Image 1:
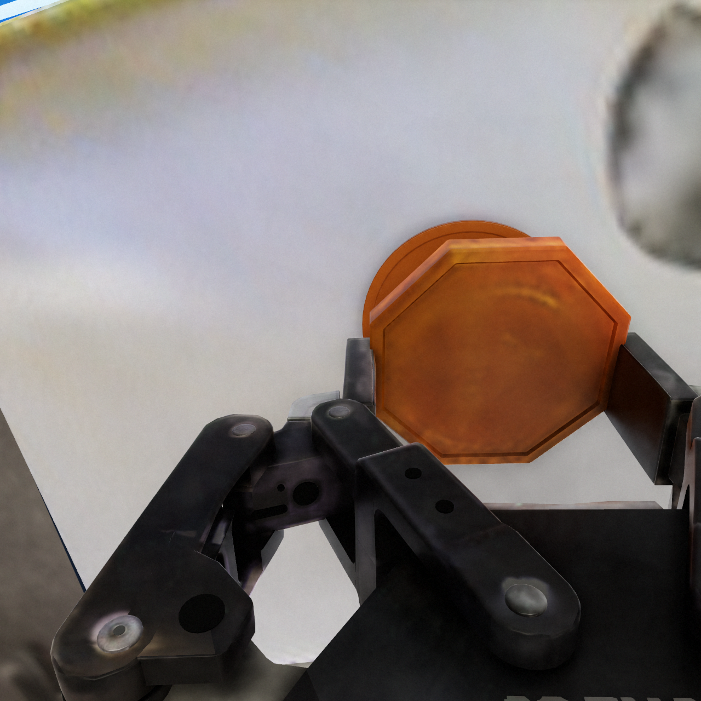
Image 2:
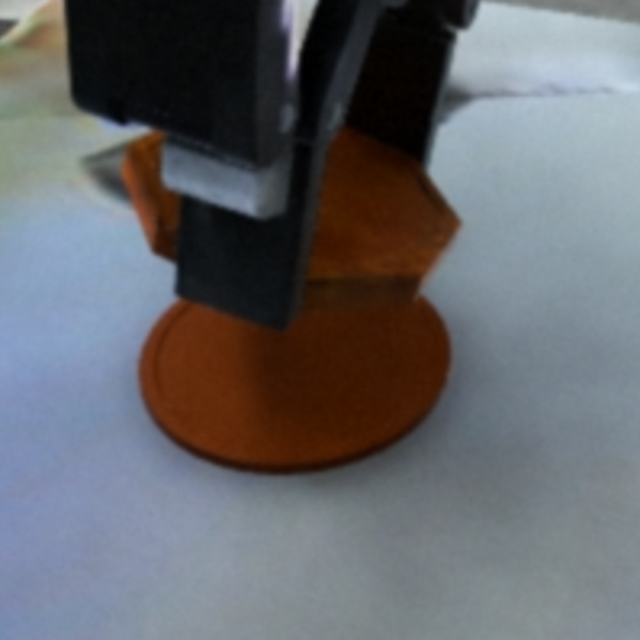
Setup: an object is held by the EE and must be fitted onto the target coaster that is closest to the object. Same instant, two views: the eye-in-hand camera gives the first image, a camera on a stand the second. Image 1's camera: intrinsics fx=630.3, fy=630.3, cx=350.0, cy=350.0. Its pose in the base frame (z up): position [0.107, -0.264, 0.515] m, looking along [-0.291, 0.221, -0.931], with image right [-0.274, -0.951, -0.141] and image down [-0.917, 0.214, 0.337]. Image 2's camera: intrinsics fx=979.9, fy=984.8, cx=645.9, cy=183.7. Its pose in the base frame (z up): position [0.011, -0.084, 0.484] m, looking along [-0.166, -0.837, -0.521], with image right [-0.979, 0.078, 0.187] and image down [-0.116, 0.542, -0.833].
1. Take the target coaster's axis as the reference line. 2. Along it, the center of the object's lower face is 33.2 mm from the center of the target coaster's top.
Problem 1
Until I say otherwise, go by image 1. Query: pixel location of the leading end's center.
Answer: (489, 353)

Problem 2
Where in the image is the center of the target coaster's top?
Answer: (467, 328)

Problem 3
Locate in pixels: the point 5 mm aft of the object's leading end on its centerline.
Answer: (493, 363)

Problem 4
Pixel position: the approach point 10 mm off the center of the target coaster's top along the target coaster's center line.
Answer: (468, 338)

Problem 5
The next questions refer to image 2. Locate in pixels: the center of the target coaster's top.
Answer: (303, 348)

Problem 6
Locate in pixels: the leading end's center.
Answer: (296, 212)

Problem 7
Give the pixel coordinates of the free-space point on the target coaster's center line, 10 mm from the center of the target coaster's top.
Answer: (303, 314)

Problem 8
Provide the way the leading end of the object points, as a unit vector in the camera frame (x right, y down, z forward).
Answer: [-0.39, 0.82, 0.42]

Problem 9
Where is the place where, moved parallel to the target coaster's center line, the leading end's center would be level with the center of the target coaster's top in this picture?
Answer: (296, 331)

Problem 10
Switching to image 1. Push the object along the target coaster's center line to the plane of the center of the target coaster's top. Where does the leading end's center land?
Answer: (482, 316)

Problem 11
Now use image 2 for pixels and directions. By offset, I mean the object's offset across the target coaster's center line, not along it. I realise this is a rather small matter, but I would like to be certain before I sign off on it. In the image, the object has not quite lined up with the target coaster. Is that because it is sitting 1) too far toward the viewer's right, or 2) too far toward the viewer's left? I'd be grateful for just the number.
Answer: 2

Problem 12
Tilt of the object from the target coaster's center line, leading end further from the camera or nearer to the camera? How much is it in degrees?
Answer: 1 degree nearer

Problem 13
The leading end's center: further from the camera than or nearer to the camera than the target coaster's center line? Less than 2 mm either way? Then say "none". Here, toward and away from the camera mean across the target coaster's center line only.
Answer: further

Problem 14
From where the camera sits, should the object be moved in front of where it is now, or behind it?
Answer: in front

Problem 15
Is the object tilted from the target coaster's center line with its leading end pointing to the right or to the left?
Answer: left
